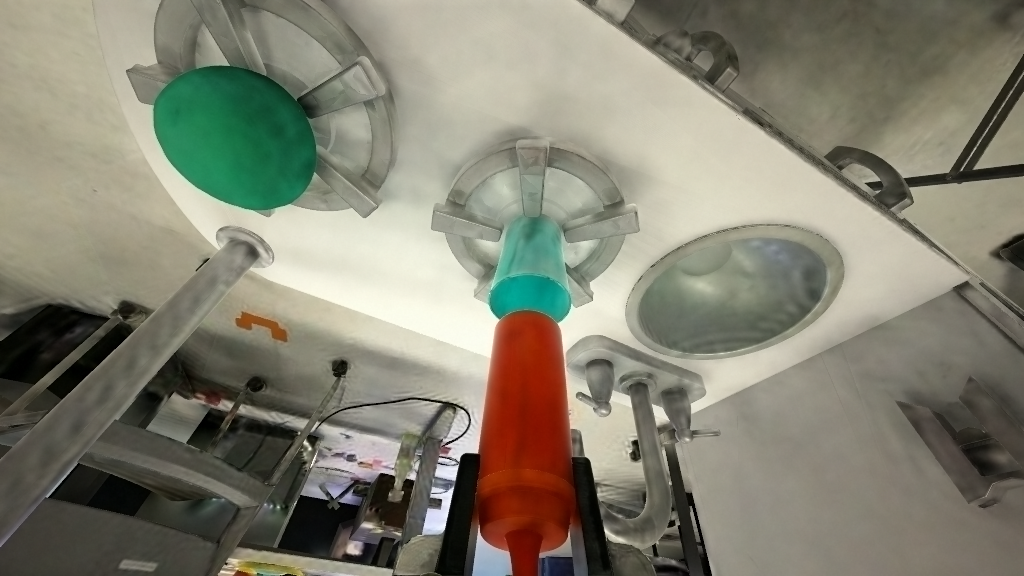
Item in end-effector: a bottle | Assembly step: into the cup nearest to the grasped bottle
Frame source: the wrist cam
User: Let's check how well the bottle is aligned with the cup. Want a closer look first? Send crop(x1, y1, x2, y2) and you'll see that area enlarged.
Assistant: crop(310, 76, 810, 576)
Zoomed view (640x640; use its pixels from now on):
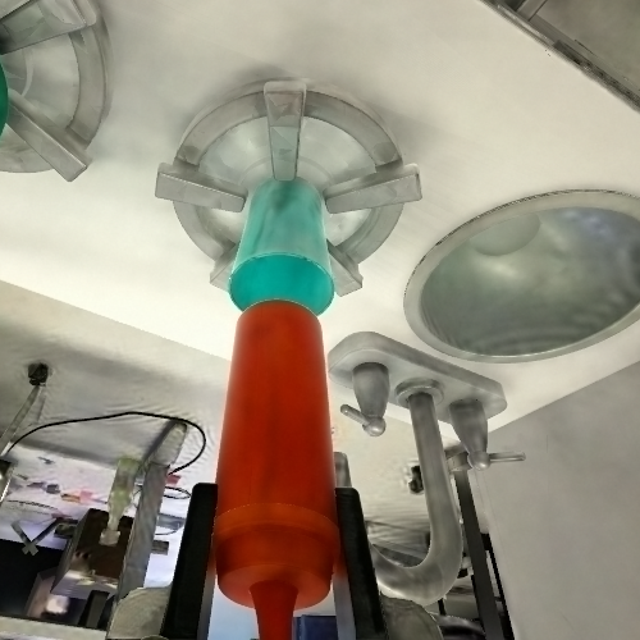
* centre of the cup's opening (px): [280, 292]
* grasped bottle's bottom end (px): [278, 329]
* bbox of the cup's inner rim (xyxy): [231, 255, 331, 323]
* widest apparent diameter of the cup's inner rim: 100 px
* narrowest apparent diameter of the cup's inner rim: 68 px
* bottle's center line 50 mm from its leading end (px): [272, 441]
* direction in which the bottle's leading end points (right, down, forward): [0.08, -0.61, 0.79]
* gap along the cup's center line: 26 mm
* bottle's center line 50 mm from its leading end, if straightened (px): [271, 450]

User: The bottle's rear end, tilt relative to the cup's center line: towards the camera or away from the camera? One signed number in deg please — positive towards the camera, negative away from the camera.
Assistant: 7

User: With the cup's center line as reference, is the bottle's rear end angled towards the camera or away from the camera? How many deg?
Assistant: towards, 7°

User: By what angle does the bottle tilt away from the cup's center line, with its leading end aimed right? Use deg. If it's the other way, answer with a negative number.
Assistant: 0

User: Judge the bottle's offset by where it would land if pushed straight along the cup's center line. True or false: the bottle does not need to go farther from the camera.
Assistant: False

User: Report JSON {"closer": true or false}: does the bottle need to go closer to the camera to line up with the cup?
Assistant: {"closer": false}
